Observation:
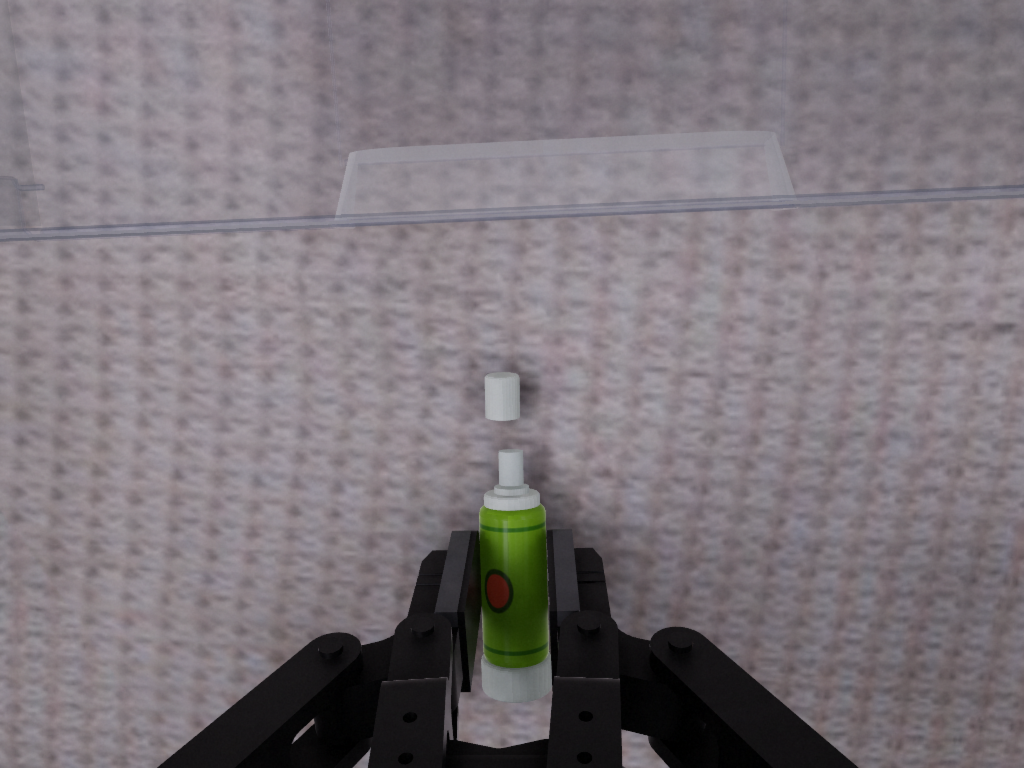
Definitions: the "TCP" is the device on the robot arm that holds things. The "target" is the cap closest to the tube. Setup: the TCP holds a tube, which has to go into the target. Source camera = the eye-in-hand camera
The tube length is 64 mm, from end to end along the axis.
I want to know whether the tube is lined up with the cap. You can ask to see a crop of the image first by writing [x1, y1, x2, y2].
[380, 400, 590, 610]
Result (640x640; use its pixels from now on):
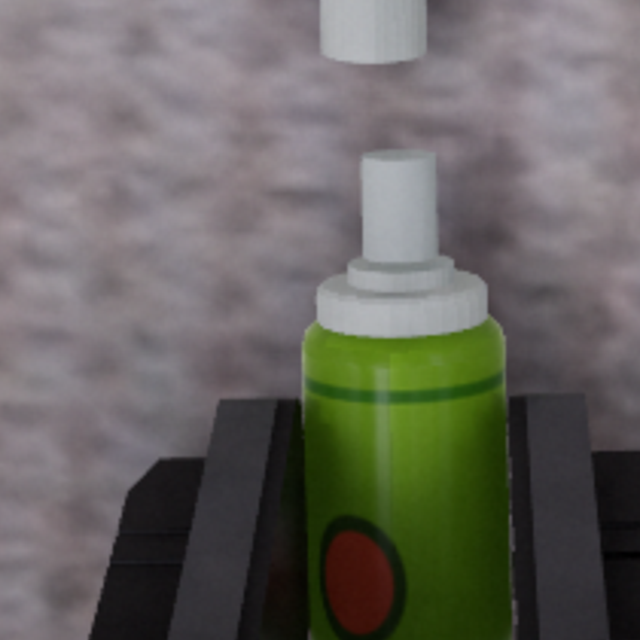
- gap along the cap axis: 8.1 mm
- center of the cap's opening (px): [374, 50]

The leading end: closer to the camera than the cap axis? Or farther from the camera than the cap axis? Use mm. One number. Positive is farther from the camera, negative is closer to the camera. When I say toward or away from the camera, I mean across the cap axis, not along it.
-4.8

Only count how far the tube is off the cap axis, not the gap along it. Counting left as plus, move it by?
1.9 mm

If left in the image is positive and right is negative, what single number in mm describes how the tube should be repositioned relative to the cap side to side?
+1.9 mm

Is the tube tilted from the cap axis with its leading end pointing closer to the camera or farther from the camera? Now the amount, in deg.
farther, 7°

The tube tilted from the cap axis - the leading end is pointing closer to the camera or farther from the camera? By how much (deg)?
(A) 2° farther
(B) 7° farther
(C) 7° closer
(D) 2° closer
B
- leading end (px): [398, 154]
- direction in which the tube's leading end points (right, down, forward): [-0.03, -1.00, -0.07]
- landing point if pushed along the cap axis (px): [396, 62]
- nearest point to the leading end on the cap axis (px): [375, 140]
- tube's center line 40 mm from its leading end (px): [411, 610]

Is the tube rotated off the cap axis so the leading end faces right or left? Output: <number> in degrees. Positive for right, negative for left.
-1
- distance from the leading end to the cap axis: 5.1 mm
